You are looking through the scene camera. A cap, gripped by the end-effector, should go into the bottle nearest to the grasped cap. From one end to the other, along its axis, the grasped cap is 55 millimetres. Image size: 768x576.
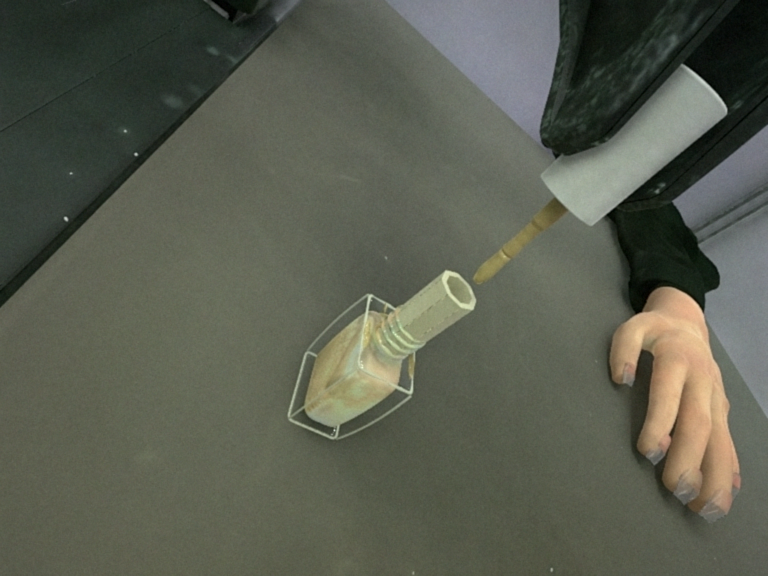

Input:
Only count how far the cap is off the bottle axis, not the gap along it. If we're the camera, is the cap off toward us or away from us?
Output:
away from us
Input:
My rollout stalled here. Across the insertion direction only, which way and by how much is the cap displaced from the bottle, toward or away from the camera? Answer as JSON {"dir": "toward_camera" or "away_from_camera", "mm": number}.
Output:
{"dir": "away_from_camera", "mm": 6}
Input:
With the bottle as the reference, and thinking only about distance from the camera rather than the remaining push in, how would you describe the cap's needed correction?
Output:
Closer to the camera
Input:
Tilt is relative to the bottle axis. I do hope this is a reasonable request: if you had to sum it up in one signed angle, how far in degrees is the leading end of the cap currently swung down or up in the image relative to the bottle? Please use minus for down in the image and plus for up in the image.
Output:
-5°
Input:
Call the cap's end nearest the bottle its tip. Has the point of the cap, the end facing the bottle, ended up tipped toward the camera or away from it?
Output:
Toward the camera
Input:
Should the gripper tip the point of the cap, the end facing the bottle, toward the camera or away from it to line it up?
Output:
Away from it
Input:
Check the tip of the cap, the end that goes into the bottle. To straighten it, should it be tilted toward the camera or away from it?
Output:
Away from it
